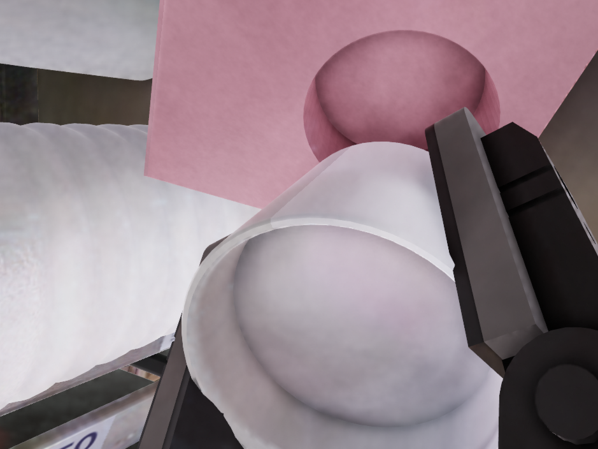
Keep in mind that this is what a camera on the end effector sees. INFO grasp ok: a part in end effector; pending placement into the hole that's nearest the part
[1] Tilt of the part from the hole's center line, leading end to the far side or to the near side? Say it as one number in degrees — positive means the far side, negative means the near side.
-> 16
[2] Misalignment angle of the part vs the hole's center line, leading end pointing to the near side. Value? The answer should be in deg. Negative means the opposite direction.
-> -16
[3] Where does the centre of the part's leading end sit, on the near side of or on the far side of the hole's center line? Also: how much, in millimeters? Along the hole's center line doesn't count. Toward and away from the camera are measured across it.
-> Far side, 6.3 mm
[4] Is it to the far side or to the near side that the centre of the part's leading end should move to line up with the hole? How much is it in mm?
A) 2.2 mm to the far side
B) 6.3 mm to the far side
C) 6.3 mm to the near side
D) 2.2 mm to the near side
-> C
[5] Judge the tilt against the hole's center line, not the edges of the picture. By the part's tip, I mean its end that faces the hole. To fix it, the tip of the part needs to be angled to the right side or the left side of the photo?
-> It needs to be angled to the left side.
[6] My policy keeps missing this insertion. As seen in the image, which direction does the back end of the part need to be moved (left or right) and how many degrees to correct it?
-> Right, 10 degrees
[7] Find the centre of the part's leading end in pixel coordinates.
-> (387, 236)
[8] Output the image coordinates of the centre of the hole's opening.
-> (400, 124)
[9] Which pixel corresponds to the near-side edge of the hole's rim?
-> (400, 29)
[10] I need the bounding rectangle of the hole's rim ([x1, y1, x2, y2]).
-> [303, 30, 499, 198]
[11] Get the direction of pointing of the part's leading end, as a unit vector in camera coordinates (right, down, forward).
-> [0.24, -0.30, 0.92]
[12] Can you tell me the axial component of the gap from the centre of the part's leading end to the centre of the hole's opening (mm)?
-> 31.4 mm
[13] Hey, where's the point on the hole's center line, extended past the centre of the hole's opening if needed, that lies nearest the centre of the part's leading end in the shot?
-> (402, 213)
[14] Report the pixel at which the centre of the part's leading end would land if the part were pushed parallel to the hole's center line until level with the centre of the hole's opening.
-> (388, 145)
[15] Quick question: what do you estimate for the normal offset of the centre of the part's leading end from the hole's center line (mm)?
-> 6.9 mm
